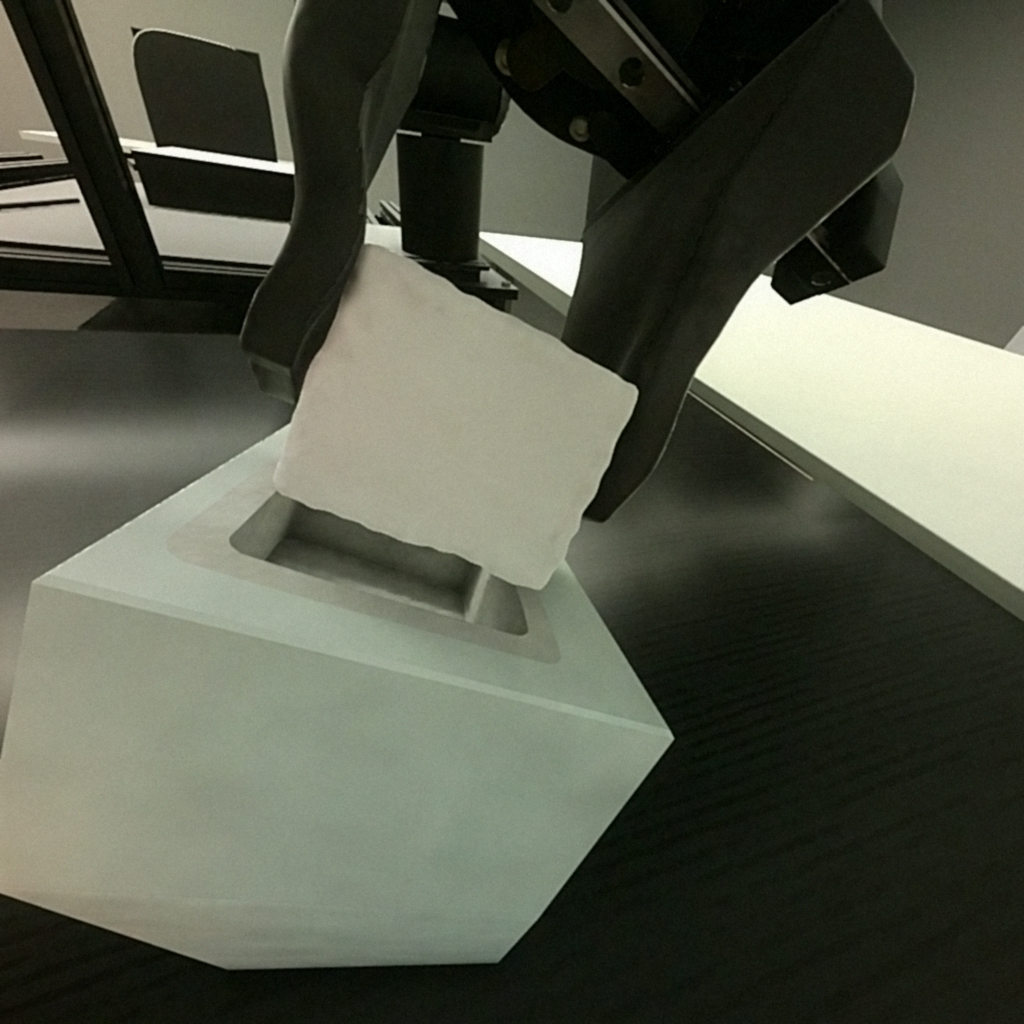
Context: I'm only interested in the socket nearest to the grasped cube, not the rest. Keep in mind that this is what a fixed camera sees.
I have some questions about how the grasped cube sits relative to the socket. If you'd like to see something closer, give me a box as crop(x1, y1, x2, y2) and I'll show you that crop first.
crop(0, 80, 620, 700)
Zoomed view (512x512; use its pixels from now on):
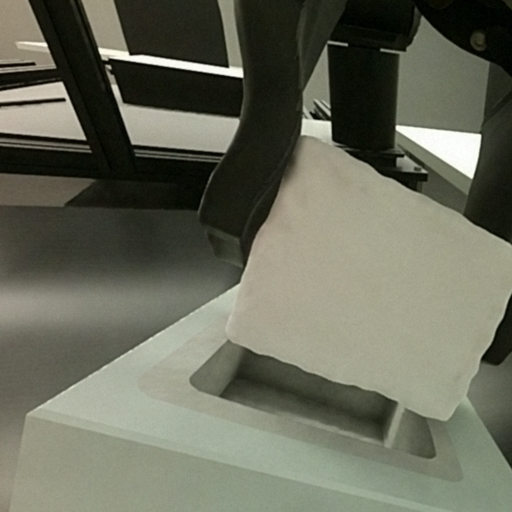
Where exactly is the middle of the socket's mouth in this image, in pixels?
[334, 375]
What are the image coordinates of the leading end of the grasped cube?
[348, 357]
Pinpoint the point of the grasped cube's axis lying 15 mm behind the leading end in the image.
[383, 279]
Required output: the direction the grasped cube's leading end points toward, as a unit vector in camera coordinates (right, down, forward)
[-0.43, 0.88, 0.19]
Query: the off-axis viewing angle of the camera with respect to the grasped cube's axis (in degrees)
74
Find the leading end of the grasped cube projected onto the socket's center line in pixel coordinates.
[344, 352]
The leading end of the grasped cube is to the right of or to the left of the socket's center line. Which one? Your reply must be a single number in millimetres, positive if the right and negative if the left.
1.0
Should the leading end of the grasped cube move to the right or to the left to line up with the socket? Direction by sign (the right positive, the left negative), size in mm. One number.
-1.0
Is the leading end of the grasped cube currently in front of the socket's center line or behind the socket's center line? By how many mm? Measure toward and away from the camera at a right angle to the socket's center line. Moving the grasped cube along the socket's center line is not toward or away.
1.7 mm in front
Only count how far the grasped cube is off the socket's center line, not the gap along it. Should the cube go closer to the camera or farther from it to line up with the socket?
Farther
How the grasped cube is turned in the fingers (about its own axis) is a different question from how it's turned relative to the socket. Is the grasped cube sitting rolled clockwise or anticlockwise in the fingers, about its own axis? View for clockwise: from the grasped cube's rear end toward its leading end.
Clockwise
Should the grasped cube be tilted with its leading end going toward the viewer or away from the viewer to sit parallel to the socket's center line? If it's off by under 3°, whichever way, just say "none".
Away
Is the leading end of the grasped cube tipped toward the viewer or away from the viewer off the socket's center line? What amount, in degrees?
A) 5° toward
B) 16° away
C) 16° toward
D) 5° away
A
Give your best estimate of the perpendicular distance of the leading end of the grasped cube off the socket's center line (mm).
2.0
